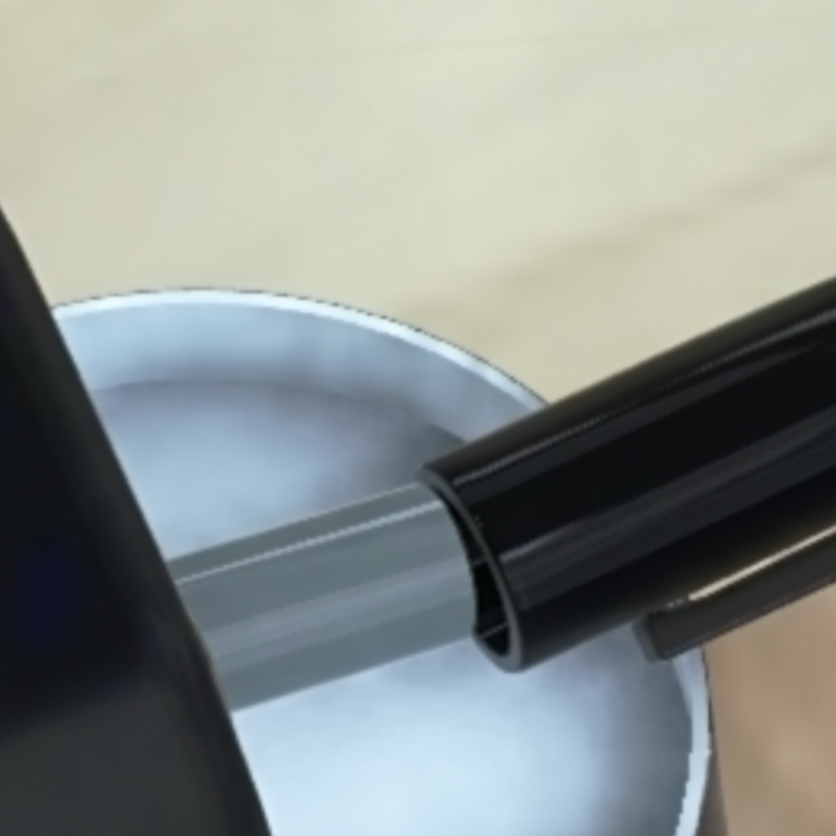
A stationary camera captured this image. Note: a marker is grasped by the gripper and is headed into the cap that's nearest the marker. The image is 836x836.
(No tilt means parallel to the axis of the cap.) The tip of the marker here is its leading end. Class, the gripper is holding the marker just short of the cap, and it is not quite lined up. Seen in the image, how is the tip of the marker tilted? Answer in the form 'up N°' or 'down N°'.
down 7.4°
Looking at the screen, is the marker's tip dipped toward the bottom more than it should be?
Yes
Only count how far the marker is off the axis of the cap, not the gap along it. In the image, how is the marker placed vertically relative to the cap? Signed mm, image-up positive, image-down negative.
+1.1 mm
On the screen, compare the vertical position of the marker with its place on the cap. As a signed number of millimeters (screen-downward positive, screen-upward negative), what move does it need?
+1.1 mm
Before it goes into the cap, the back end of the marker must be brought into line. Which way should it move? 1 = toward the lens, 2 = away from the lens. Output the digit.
2
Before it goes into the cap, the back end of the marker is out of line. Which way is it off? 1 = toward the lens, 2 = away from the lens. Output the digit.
1
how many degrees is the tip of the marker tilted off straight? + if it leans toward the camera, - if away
-4.1°
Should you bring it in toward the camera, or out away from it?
Out away from it
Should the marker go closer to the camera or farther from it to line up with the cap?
Farther
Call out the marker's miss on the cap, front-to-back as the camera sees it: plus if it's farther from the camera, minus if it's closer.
-3.0 mm
